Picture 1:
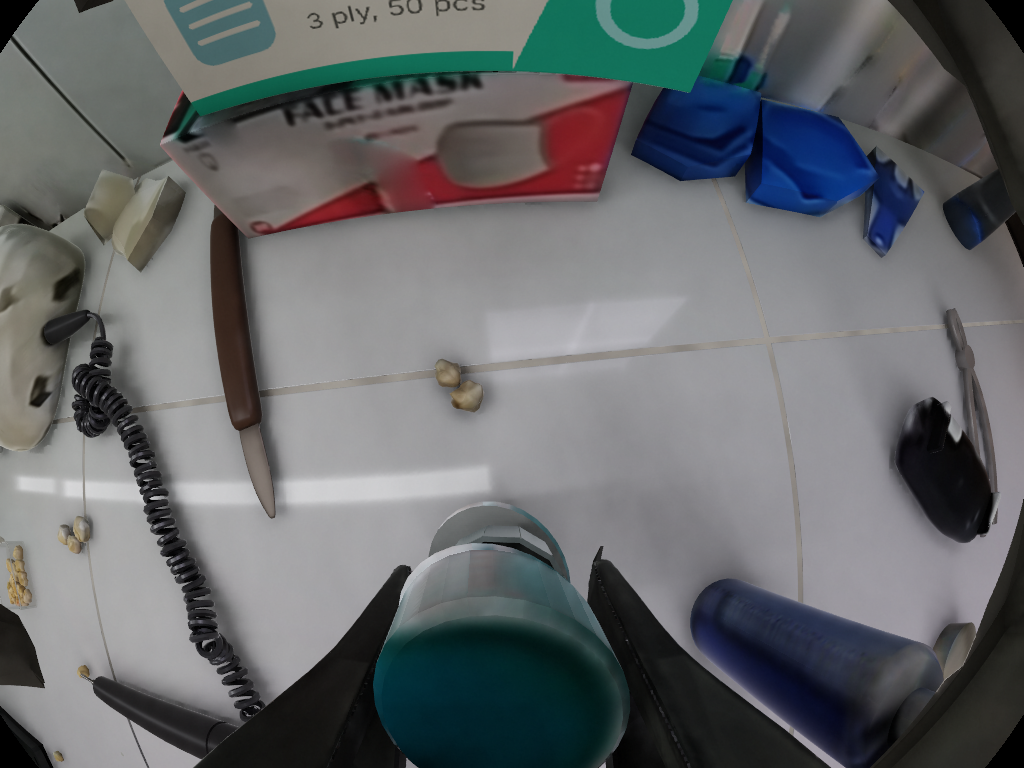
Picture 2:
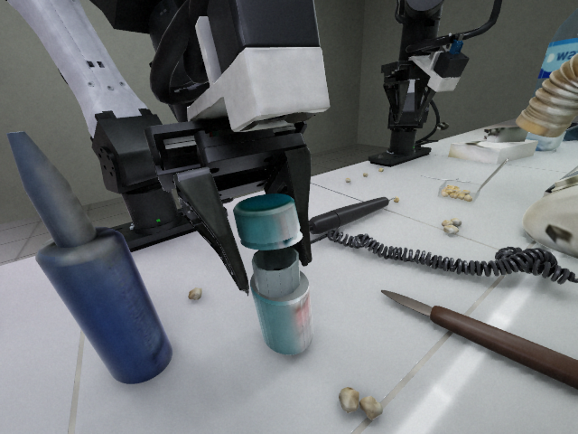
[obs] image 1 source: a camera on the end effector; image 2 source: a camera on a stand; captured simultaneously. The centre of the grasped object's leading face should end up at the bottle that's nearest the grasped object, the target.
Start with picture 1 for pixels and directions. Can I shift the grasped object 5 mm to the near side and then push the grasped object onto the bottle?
Not yet. Tilt the grasped object's back end 10 degrees to the near side, pivoting on its leading end. Then make that move, and push it straight on.
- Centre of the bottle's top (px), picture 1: (499, 604)
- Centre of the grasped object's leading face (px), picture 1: (496, 646)
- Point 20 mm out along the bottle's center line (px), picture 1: (497, 637)
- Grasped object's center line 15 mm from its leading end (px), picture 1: (492, 694)
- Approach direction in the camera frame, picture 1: [-0.01, 0.22, 0.98]
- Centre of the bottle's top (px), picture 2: (275, 257)
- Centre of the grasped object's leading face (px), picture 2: (270, 237)
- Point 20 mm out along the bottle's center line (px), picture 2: (272, 230)
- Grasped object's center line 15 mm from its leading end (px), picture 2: (267, 215)
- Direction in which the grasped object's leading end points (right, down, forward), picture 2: [0.13, 0.95, 0.30]
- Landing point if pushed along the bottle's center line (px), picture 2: (272, 253)
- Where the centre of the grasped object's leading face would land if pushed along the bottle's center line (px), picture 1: (498, 623)
